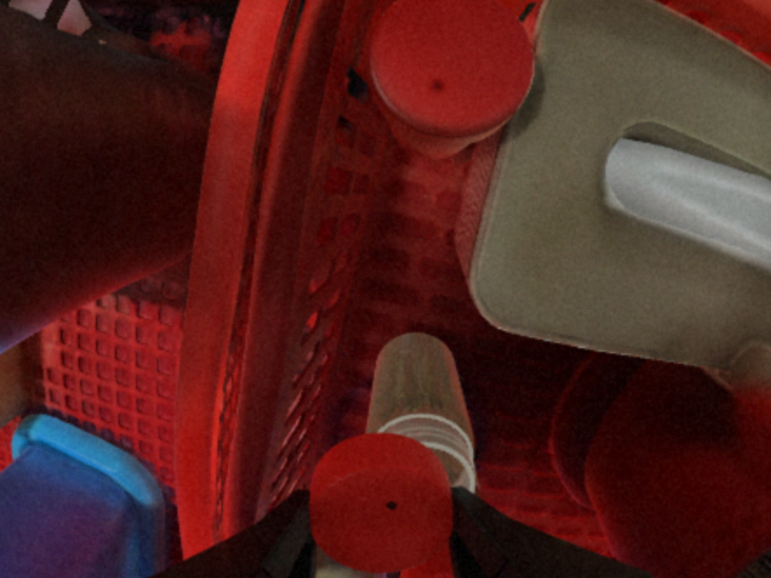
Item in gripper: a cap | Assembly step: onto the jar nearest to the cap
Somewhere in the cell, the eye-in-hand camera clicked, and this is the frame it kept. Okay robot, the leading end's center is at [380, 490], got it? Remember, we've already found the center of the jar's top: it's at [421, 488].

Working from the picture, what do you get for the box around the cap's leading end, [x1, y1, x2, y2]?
[310, 432, 449, 540]
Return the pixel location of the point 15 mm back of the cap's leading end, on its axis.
[381, 522]
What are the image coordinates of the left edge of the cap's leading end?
[310, 491]
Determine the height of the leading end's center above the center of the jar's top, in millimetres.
4 mm
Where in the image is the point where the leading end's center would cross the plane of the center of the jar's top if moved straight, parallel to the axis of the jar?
[380, 483]
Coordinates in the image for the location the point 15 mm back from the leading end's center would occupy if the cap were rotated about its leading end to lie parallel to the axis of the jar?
[378, 522]
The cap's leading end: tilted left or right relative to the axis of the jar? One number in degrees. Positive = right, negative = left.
-4
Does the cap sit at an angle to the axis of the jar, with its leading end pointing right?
No
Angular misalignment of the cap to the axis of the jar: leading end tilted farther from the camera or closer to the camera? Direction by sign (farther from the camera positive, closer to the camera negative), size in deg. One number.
1
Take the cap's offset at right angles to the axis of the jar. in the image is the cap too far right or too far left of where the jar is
too far left
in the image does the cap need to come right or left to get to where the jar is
right
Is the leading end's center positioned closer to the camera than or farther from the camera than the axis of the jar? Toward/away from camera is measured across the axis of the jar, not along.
Closer
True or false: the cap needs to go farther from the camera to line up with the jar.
True
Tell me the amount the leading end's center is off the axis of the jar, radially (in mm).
13 mm
